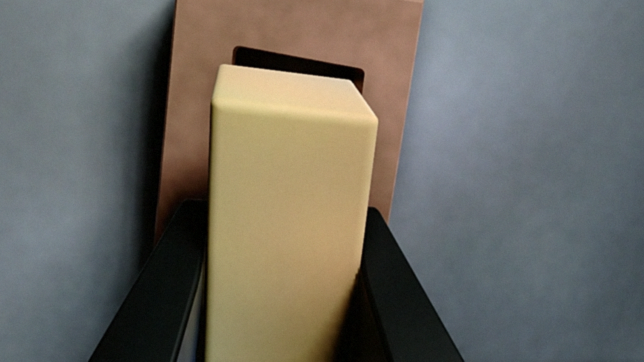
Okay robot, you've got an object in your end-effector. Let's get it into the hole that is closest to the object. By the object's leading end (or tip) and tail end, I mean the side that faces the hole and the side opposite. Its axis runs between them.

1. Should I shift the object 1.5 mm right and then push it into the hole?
No. Swing the object's tail end 12 degrees to the near side, pivoting on its leading end. Turn it 3 degrees clockwise, as seen from its tail end. Then make that move, and guide it straight in.

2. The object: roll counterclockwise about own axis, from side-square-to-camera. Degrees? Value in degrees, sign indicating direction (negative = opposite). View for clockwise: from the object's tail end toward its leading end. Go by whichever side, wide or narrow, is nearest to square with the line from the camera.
-9

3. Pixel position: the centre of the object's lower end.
x=275, y=232

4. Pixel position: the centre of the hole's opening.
x=282, y=215

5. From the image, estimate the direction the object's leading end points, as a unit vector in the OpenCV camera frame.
[-0.10, -0.37, 0.92]

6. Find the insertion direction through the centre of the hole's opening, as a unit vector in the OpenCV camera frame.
[-0.07, -0.18, 0.98]

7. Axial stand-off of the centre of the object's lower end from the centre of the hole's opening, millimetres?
11.9 mm

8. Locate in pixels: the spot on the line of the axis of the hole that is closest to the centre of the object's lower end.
x=284, y=232
